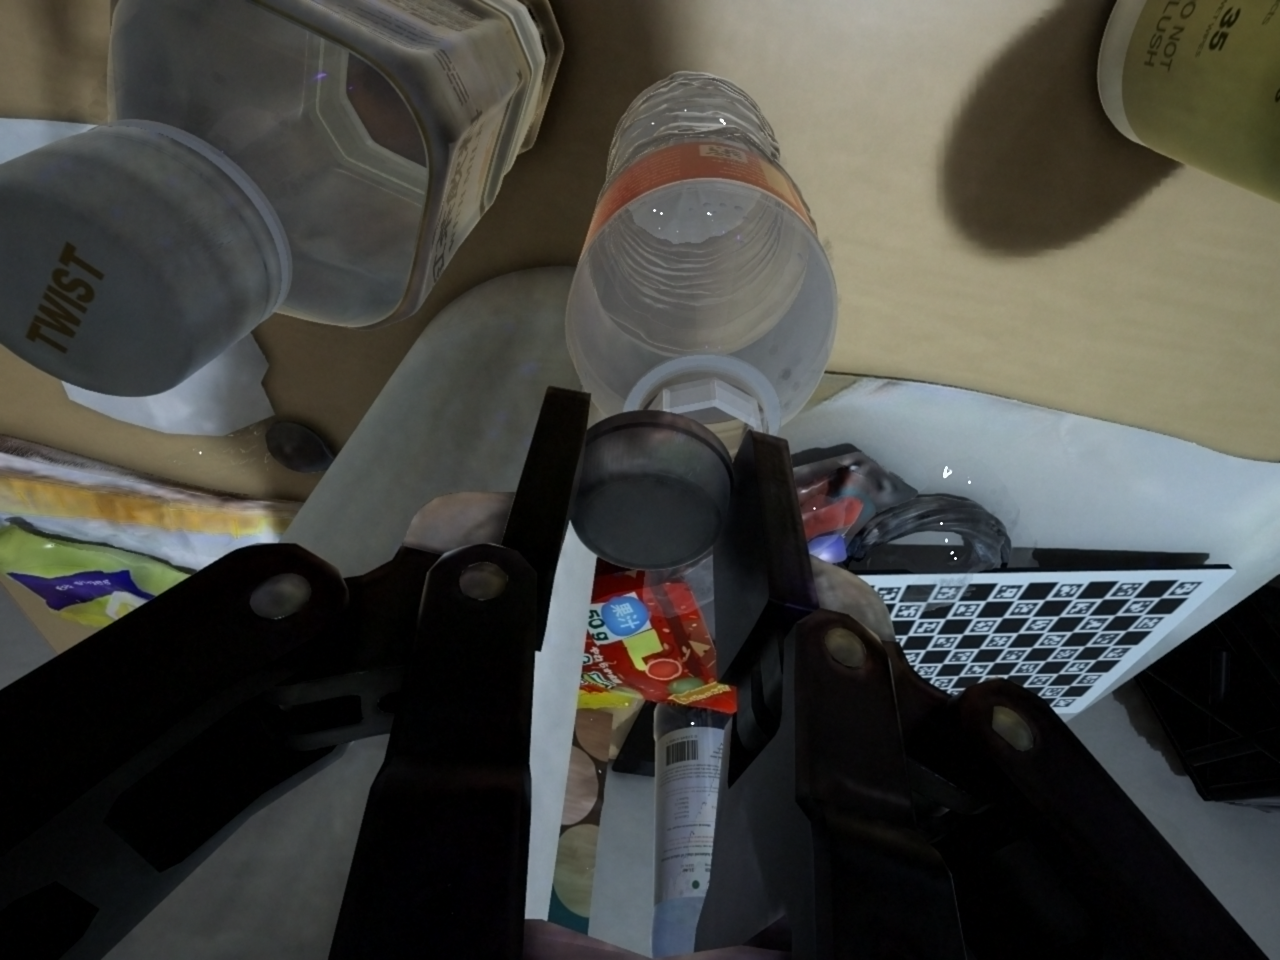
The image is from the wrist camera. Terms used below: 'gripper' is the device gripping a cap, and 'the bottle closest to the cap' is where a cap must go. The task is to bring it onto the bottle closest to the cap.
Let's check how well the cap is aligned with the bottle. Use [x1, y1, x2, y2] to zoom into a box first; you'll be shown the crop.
[520, 250, 890, 620]
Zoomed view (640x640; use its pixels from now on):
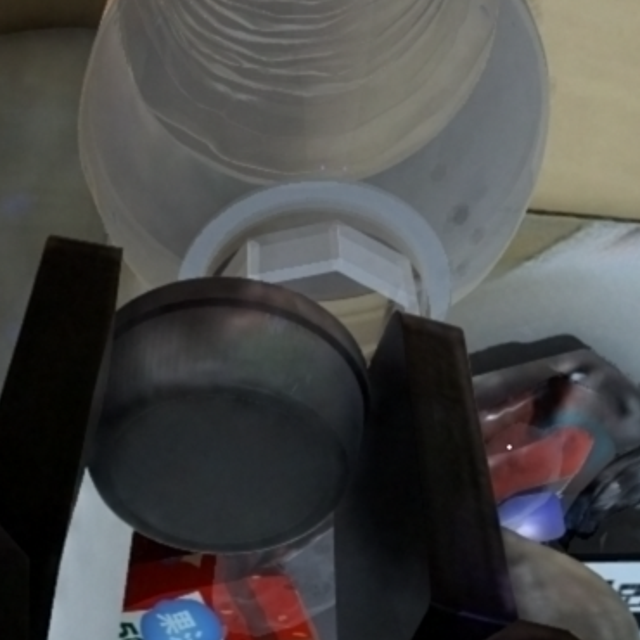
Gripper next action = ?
Tilt the cap's rear end 3 deg closer to the camera, pivoting on its leading end. Move the cap 9.4 mm right. Then slide it straight on.
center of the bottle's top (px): [314, 354]
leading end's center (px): [225, 391]
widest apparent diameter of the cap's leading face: 286 px
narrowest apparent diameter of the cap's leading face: 209 px
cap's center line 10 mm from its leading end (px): [219, 464]
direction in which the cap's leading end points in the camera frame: [0.07, -0.70, 0.71]
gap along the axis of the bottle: 6.5 mm
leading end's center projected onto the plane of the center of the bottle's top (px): [227, 351]
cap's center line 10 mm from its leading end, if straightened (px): [221, 460]
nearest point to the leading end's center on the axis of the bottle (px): [316, 394]
